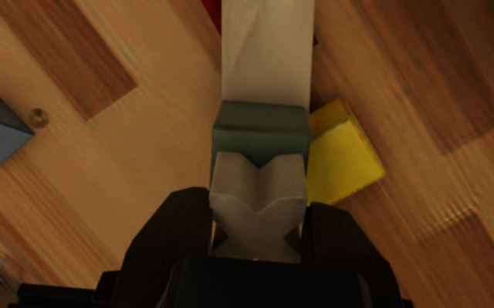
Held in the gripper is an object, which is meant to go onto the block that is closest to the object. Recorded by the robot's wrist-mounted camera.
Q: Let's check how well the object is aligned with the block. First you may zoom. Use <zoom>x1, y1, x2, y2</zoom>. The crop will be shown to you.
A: <zoom>180, 50, 420, 290</zoom>
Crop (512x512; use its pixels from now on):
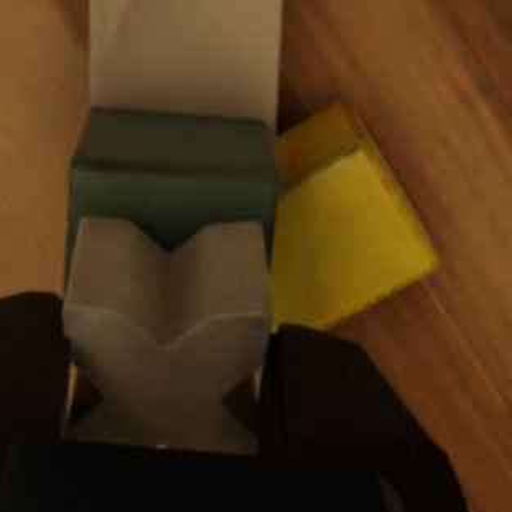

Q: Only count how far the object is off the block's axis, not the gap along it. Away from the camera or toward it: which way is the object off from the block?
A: away

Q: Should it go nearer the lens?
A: Yes

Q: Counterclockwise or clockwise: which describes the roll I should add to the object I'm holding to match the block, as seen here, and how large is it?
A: Clockwise, 3°.

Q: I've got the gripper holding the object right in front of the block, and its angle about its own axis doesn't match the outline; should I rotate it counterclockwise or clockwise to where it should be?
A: Rotate it 3° clockwise.

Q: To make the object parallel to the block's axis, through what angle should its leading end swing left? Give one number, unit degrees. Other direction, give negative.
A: +1

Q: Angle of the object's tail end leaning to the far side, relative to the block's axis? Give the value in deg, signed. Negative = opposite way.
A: +6

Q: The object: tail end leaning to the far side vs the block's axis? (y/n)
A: Yes

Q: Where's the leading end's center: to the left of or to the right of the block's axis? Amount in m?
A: 0.000 m

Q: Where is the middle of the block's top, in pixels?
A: x=167, y=268

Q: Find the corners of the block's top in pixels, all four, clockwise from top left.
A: x=69, y=157, x=283, y=174, x=259, y=371, x=58, y=355

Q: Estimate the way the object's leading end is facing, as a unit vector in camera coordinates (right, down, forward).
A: [0.04, -0.44, 0.90]

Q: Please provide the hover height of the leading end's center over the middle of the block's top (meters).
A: 0.002 m

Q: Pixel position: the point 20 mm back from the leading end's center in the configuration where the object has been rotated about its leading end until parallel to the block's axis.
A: x=166, y=363

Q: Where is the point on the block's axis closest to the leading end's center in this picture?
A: x=167, y=274

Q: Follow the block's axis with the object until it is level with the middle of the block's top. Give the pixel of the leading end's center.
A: x=168, y=291
